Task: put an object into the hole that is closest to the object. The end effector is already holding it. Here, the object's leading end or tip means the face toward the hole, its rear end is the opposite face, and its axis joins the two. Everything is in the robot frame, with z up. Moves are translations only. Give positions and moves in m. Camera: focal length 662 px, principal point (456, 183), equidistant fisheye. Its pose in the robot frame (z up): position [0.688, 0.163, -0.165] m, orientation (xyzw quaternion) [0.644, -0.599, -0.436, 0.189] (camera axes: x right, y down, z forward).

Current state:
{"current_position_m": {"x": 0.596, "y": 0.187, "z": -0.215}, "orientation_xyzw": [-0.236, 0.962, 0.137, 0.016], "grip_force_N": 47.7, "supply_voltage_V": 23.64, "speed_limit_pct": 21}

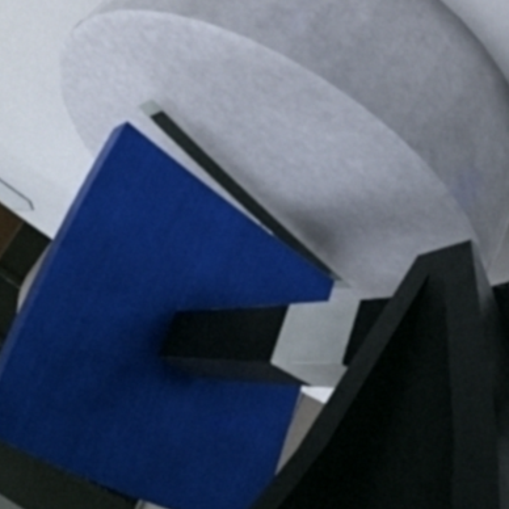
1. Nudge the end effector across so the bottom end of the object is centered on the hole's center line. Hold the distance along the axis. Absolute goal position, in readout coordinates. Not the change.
{"x": 0.583, "y": 0.192, "z": -0.215}
